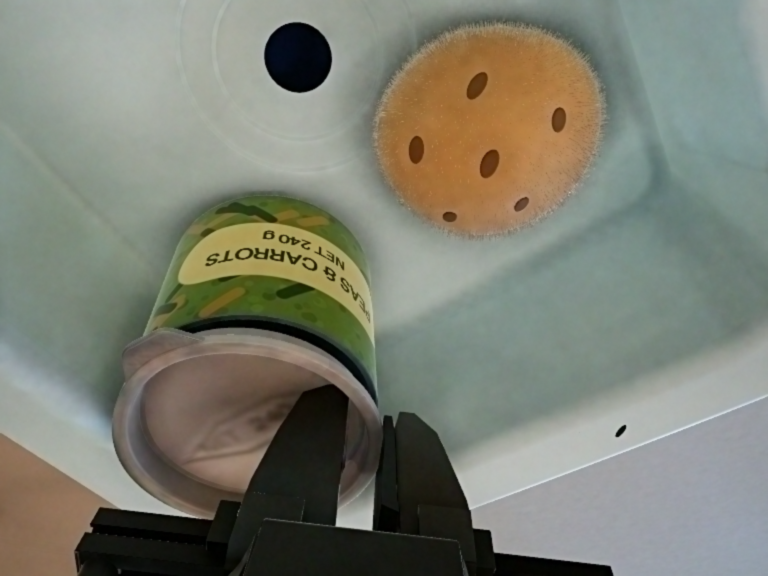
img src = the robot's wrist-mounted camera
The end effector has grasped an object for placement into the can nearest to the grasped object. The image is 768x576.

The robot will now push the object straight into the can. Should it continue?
Yes. It's lined up and straight, so push it straight in.
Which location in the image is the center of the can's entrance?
[254, 409]
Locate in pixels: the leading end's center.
[254, 417]
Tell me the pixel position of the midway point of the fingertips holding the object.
[364, 433]
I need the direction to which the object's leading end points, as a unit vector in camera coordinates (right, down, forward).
[-0.04, -0.58, 0.82]
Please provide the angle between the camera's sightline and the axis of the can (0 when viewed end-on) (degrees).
48
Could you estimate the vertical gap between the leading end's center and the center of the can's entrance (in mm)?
2.5
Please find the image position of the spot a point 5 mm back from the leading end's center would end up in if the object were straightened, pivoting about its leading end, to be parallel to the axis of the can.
[252, 432]
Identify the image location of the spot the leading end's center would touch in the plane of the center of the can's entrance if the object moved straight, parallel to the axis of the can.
[255, 409]
